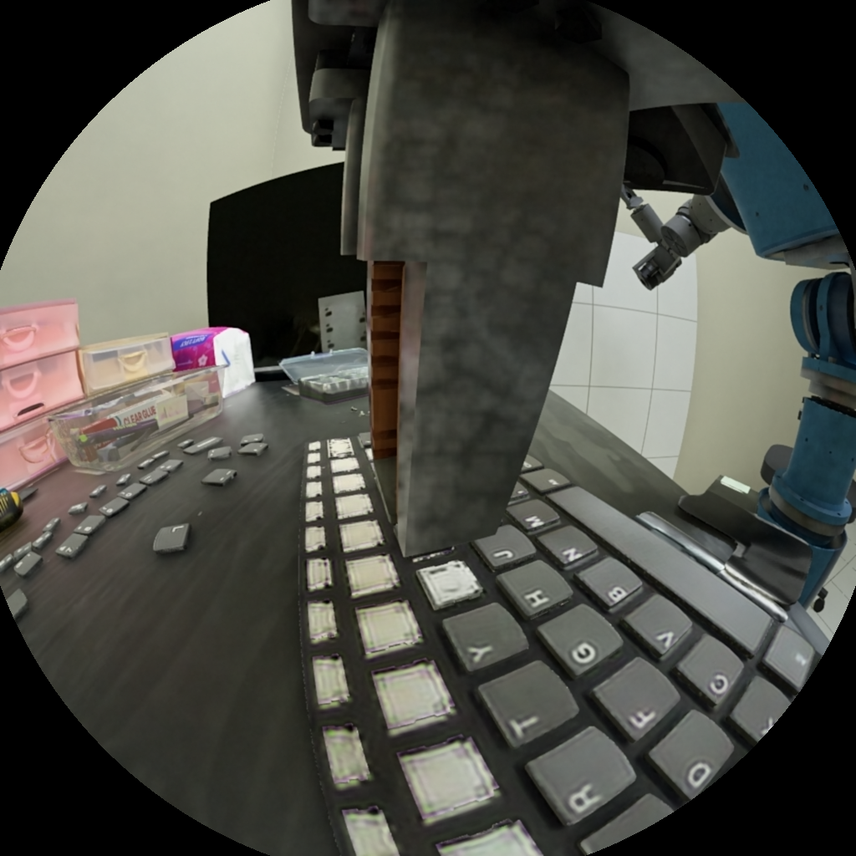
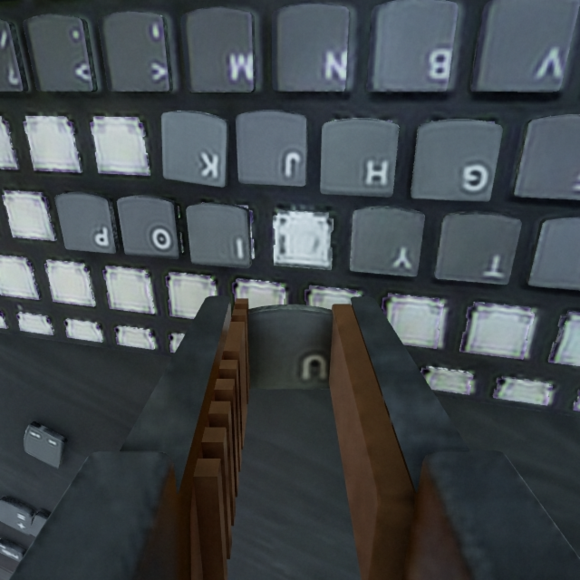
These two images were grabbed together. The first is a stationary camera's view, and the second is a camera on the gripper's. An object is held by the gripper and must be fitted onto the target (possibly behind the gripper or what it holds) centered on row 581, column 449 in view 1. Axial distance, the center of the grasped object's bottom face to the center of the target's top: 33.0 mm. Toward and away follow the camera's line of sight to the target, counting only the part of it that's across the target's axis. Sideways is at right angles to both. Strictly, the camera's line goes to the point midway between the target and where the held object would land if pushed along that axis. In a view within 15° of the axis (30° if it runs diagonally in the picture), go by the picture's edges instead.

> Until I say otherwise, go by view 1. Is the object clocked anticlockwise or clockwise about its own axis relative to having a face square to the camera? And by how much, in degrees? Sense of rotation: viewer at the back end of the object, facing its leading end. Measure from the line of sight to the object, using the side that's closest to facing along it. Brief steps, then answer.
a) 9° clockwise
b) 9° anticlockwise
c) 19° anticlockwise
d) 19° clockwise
Across its leading end, its midline runs from (380, 492) to (460, 477)
Square to the camera, that would run from (379, 482) to (464, 486)
So it's rolled about 19° anticlockwise
Answer: c
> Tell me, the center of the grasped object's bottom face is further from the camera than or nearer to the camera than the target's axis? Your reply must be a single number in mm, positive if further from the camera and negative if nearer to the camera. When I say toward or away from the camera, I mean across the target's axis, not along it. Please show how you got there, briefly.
View 1: leading end at (422, 485), target at (449, 581)
View 2: leading end at (289, 345), target at (302, 240)
Let g be the gap along the axis, d the offset away from view 1's camera, and s the offset to the right in view 1
s ≈ -5.5 mm
In view 1 it looks 17.1 mm out along the axis: 0.69 g + 0.72 d + 0.03 s = 17.1
In view 2 it looks 8.7 mm across the axis (right is positive): -0.97 d - 0.24 s = 8.7
Solving: g = 33.0 mm, d = -7.6 mm
Answer: -7.6
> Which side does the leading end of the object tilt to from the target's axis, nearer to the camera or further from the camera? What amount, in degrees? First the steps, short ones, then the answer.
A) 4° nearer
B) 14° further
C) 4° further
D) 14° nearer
If it were straight, the object would be seen about 61° from end-on
It's seen about 47° from end-on
Its back end leans 61 - 47 = 14° nearer to the camera, so its leading end points further from the camera
Answer: B
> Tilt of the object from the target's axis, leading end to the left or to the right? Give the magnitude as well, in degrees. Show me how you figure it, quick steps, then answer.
Leading end at (422, 485)
10 mm back along its center line: (424, 439)
If it were straight, that would be at (420, 432)
The difference has a component of 4.7 px to the right
At about 6.04 px/mm, that's 4.7 / 6.04 = 0.8 mm
Its back end leans asin(0.8 / 10) = 5° that way, so its leading end points to the left
Answer: 5° left
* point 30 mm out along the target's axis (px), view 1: (450, 479)
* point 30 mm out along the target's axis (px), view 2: (264, 292)
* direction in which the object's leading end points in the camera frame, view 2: [-0.02, -0.41, 0.91]
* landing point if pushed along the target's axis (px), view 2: (323, 274)
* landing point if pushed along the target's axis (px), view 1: (427, 603)
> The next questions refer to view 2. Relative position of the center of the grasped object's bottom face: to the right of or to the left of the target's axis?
right
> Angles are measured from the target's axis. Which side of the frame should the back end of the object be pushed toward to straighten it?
Left
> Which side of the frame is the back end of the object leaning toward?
Right
